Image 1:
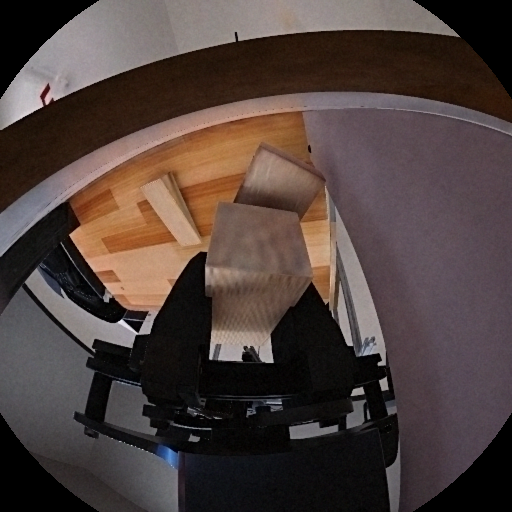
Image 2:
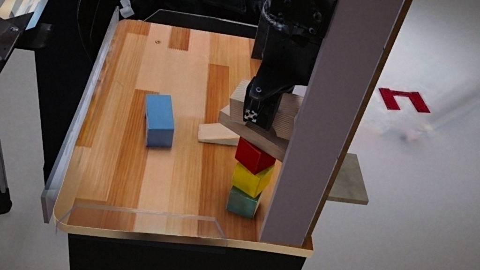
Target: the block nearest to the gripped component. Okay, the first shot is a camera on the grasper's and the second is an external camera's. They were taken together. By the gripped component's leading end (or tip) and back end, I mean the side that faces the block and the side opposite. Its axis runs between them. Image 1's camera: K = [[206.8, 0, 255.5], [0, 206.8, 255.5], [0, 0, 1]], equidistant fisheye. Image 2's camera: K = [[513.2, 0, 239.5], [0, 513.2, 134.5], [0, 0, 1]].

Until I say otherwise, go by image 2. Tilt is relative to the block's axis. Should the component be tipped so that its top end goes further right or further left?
right
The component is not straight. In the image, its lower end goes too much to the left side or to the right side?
right
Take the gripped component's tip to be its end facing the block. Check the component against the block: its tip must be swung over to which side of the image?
Left
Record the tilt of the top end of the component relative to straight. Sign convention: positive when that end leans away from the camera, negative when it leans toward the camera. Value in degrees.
-8°
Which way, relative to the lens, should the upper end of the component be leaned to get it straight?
Away from the lens
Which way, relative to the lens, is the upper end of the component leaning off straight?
Toward the lens
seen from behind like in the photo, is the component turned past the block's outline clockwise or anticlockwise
anticlockwise
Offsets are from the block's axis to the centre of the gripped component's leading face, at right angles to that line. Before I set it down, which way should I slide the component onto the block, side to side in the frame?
Right
